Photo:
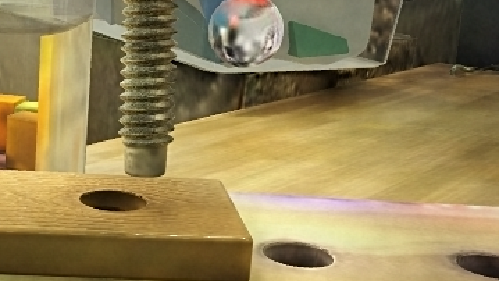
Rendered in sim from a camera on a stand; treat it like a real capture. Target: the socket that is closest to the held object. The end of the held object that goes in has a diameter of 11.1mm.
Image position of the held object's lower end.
(144, 174)
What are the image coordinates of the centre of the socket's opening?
(113, 200)
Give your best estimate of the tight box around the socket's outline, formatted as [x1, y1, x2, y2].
[80, 190, 146, 210]
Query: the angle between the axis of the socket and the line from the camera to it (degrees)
72.6
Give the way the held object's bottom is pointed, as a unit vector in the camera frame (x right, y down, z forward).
[-0.03, 1.00, 0.09]
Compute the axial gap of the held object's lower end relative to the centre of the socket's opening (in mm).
5.6
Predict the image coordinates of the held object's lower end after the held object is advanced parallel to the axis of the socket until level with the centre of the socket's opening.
(143, 201)
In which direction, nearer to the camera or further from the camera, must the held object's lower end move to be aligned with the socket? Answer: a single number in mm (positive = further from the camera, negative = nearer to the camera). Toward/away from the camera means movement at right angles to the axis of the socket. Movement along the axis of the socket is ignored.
-0.7
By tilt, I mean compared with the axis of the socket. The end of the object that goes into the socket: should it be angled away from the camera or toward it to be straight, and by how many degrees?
Away from the camera, 5.0°
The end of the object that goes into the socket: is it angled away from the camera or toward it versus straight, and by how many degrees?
Toward the camera, 5.0°
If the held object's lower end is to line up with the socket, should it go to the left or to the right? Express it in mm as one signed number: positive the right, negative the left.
-6.0
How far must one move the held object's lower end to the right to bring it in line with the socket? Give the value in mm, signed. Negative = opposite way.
-6.0
